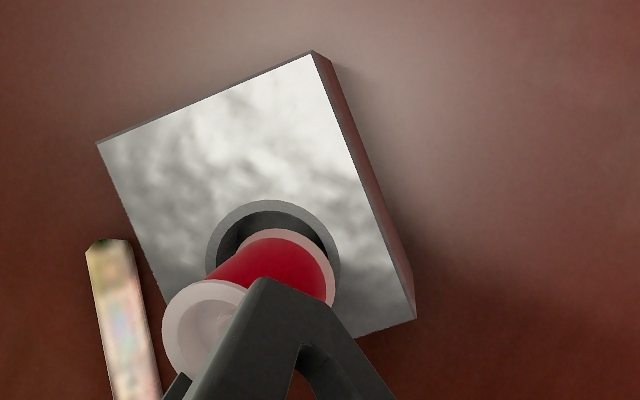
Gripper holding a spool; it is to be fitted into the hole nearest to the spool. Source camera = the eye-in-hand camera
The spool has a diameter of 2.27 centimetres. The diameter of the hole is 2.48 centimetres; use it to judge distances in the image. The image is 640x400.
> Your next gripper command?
Swing the spool's back end 11° right and 7° up in the image, pivoting on its leading end. Shift the spool 3.5 mm left and 1.0 mm up in the image. Then slide it straight in.
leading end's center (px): [283, 279]
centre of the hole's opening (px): [271, 267]
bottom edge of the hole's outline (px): [272, 322]
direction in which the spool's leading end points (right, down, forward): [0.32, -0.28, 0.91]
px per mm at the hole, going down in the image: 4.5
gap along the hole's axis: 4.9 mm
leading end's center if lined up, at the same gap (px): [267, 274]
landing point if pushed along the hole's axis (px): [288, 272]
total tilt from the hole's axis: 13°
